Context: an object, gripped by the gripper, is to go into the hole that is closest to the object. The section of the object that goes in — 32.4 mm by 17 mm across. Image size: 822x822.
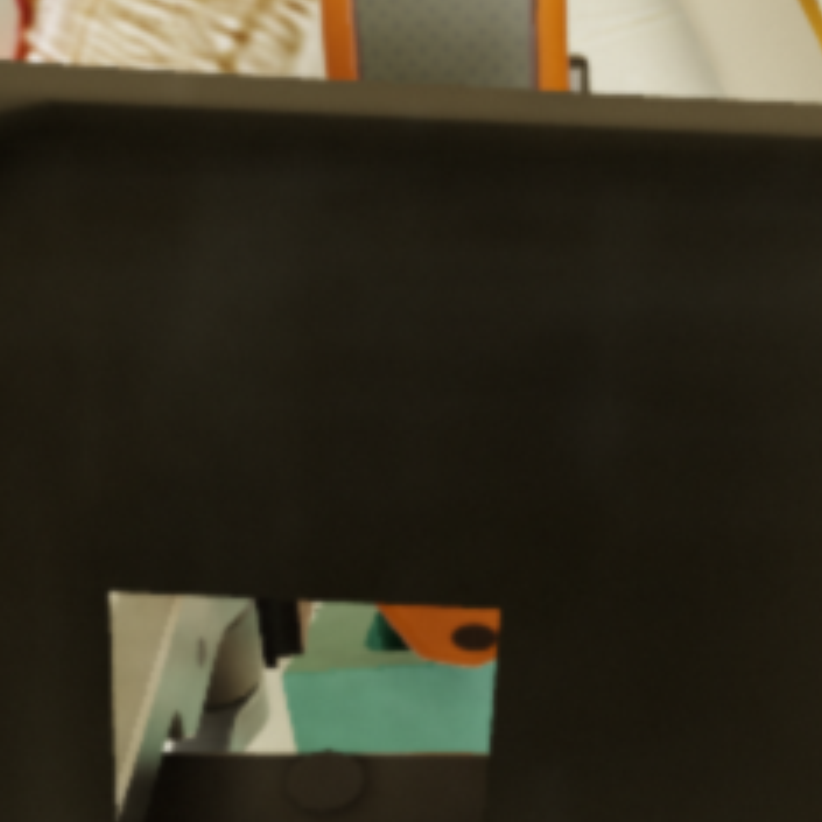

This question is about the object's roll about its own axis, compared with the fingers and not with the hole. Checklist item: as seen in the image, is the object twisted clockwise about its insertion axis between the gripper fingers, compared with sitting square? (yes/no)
Yes

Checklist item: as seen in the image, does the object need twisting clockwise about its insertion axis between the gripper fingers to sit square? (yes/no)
No

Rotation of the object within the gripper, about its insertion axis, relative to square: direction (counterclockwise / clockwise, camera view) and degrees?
clockwise, 4°

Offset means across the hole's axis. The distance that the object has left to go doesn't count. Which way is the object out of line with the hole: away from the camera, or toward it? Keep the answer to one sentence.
It is out of line toward the camera.

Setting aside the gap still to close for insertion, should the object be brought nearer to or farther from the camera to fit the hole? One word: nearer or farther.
farther

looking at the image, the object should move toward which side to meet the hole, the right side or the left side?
the right side

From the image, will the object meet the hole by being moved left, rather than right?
No

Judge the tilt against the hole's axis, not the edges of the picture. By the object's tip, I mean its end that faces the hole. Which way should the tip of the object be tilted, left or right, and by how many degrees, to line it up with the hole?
Right, 5 degrees

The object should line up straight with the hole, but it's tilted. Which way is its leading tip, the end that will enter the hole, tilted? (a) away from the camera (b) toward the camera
a

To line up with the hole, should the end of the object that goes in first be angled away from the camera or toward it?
toward
